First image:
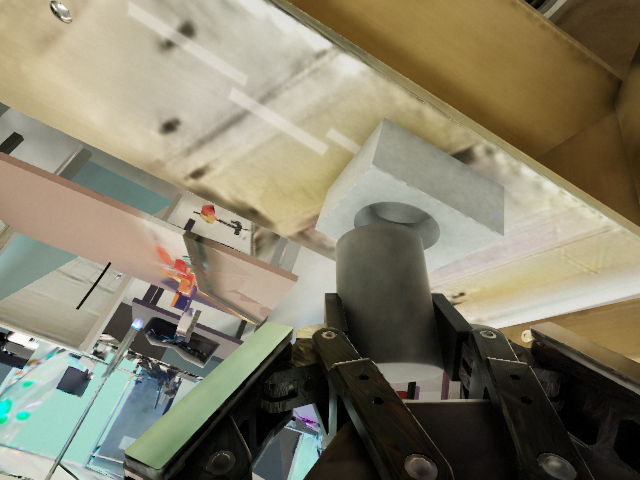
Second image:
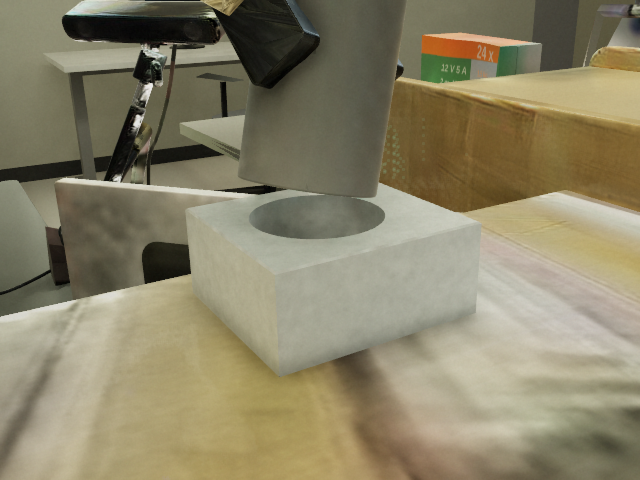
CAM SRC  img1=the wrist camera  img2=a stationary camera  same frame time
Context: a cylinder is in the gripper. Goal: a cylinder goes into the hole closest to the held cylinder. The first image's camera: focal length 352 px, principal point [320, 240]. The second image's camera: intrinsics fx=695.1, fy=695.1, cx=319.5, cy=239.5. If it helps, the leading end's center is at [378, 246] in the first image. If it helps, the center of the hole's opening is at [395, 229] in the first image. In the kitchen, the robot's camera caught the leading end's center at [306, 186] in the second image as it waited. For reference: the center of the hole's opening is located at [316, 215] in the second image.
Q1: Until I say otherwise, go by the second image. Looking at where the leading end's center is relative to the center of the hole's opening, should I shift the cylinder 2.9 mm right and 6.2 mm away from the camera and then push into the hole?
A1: No. Swing the cylinder's rear end 10 degrees left and 12 degrees toward the camera, pivoting on its leading end. Then make that move, and push it straight in.
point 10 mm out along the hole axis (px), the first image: [392, 245]
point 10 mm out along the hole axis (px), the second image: [316, 185]
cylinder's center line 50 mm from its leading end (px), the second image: [330, 19]
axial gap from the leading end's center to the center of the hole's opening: 11.4 mm
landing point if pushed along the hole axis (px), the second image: [307, 221]
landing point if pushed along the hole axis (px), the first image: [382, 228]
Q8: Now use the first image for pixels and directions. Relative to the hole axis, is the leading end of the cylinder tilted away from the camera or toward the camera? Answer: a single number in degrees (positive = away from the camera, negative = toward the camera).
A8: -1
